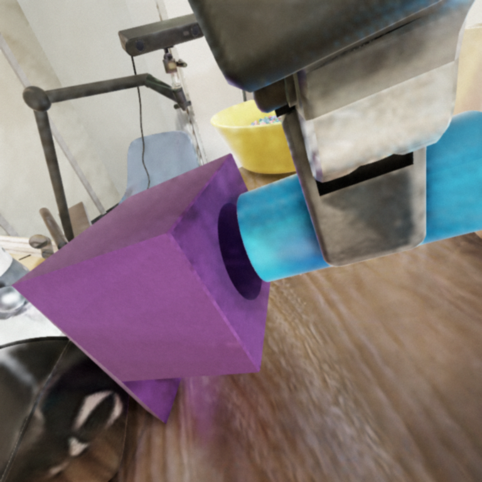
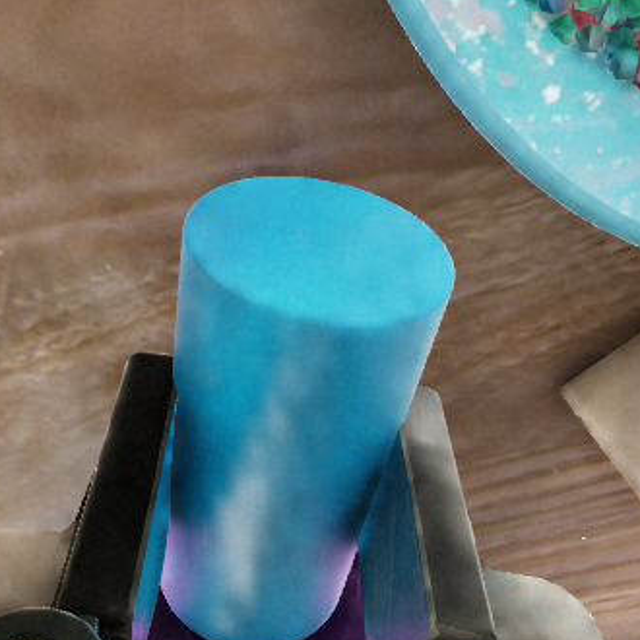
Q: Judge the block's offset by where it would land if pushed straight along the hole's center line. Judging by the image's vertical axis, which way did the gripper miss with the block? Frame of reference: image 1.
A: Up
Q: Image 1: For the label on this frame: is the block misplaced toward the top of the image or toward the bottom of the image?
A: Top
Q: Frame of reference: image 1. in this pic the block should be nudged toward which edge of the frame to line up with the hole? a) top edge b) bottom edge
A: b
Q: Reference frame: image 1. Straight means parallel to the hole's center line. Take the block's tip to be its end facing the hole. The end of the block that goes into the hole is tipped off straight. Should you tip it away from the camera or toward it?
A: away
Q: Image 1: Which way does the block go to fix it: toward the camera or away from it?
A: Toward the camera, 1.6 mm.
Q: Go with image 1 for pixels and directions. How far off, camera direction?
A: 1.6 mm too far from the camera.
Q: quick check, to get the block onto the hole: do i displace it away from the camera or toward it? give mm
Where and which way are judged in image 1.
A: toward the camera, 1.6 mm
